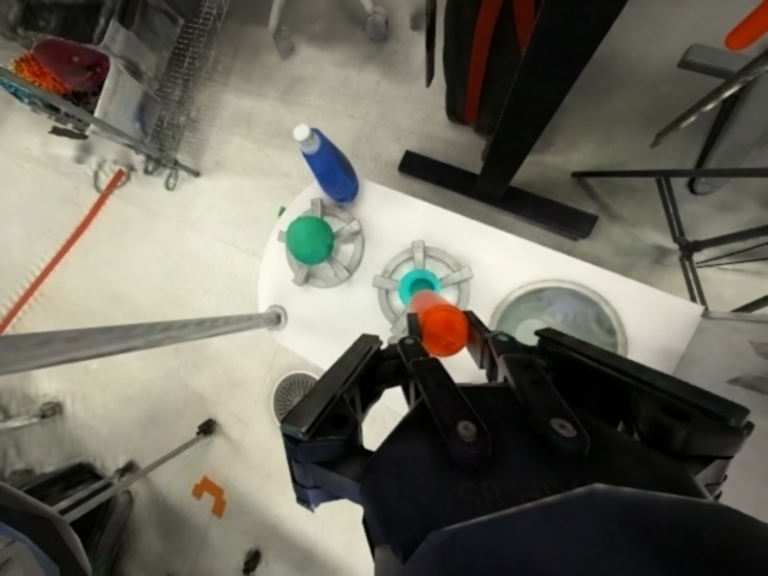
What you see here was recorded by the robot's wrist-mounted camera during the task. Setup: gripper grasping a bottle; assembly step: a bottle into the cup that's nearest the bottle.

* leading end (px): [426, 306]
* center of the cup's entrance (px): [419, 289]
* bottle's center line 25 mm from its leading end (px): [428, 313]
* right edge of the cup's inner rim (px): [440, 289]
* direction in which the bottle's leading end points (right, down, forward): [0.07, -0.17, 0.98]
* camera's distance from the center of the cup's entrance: 27.4 cm
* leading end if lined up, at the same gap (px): [417, 288]
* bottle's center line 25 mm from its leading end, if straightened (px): [425, 307]
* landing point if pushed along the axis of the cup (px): [427, 305]

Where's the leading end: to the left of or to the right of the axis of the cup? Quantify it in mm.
8.5 mm right

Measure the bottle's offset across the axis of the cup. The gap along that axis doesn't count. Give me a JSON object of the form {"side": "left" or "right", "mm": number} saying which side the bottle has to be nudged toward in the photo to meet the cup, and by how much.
{"side": "left", "mm": 8.5}

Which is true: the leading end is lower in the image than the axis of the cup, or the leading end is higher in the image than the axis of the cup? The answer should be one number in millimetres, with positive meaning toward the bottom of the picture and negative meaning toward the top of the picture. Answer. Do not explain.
17.7

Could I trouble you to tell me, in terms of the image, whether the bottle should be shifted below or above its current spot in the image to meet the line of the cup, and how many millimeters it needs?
Above, 17.7 mm

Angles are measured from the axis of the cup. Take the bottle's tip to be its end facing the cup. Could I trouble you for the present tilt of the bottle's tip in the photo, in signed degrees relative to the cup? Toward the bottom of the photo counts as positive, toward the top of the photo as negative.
-12°

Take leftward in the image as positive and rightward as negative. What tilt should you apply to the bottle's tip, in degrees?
-7°

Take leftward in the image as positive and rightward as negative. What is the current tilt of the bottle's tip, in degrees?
7°
